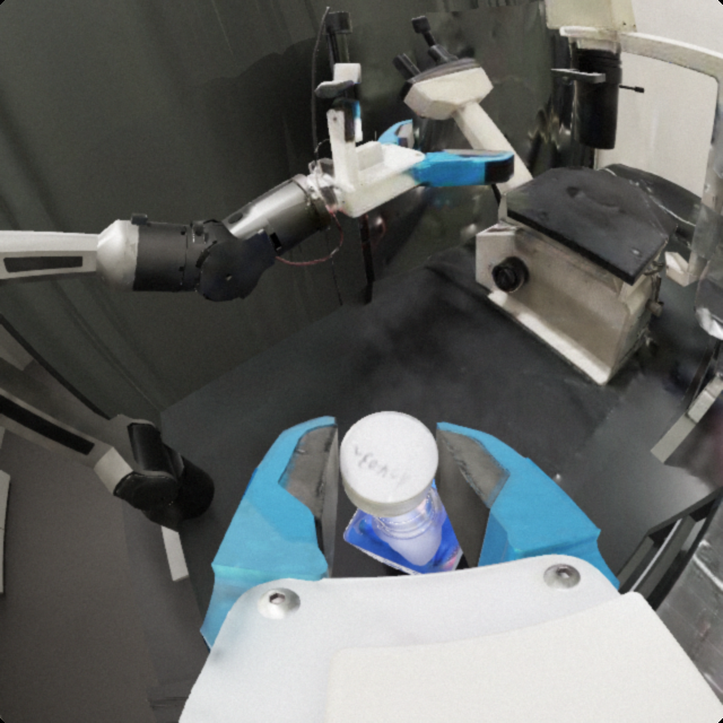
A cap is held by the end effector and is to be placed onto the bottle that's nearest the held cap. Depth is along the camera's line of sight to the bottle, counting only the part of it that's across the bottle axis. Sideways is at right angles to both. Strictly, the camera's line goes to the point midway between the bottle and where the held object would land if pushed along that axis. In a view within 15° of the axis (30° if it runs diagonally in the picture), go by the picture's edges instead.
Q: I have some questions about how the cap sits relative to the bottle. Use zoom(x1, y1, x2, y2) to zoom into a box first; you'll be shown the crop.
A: zoom(320, 420, 480, 580)
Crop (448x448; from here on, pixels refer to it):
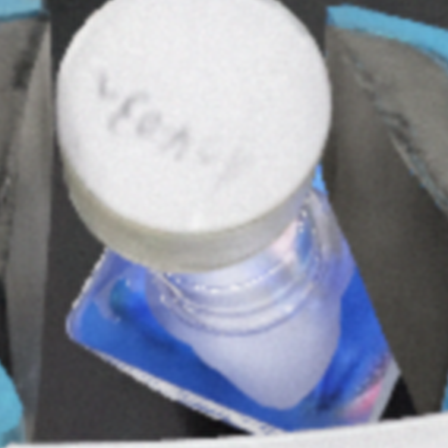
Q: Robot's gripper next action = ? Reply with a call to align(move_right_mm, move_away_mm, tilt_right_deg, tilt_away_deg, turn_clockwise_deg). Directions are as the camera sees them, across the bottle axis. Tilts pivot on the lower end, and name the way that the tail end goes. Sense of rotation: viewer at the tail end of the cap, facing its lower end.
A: align(-0.1, 0.0, -9, 8, 0)
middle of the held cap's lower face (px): [189, 149]
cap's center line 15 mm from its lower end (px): [191, 118]
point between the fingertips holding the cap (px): [189, 67]
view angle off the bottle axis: 19 deg
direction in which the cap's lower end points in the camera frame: [0.05, 0.59, 0.81]
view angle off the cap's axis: 18 deg
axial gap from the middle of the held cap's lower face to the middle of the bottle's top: 33.4 mm
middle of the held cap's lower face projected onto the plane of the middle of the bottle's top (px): [219, 210]
